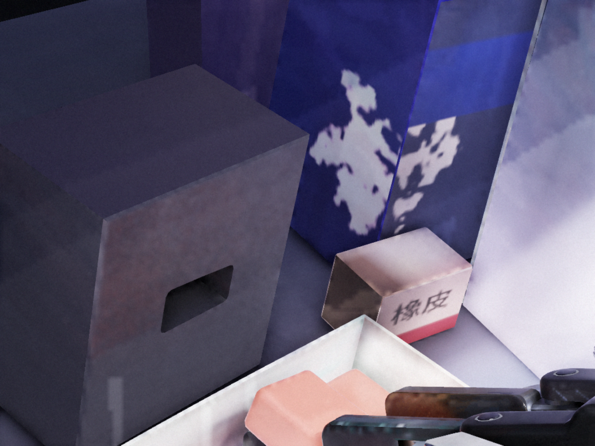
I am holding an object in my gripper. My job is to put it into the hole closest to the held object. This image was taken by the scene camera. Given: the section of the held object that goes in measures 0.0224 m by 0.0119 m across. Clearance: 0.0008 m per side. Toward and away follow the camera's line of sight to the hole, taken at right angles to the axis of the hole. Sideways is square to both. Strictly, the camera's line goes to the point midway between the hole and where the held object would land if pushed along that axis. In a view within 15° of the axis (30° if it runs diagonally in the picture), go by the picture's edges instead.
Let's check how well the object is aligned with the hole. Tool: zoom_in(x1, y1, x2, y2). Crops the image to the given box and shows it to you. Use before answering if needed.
zoom_in(80, 156, 370, 446)
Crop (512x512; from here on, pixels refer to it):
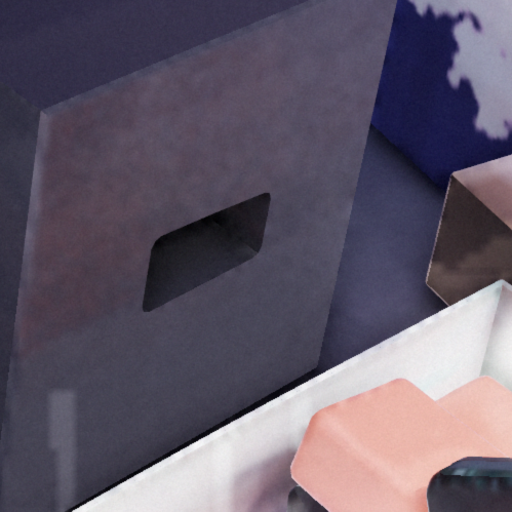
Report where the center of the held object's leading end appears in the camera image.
(344, 419)
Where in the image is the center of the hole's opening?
(208, 248)
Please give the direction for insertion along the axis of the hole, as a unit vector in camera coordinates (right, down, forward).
[-0.73, -0.48, 0.48]
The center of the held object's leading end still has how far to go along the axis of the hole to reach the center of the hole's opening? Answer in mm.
30.9 mm
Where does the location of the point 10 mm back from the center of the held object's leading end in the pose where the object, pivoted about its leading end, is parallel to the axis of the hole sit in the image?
(398, 460)
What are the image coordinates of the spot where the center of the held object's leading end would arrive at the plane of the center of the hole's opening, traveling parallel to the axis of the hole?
(187, 301)
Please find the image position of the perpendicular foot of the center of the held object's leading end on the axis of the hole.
(367, 365)
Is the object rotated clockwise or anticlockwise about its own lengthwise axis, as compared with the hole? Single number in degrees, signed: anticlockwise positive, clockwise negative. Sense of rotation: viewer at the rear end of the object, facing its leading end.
-10.9
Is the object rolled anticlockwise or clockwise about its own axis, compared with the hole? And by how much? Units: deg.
clockwise, 10.9 deg
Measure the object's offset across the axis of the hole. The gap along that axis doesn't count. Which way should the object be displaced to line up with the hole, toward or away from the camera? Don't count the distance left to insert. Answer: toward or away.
toward
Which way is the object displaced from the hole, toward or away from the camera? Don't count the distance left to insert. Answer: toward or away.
away
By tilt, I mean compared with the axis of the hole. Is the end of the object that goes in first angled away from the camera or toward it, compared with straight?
toward
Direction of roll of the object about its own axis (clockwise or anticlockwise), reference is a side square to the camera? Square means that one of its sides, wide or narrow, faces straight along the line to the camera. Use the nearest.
anticlockwise
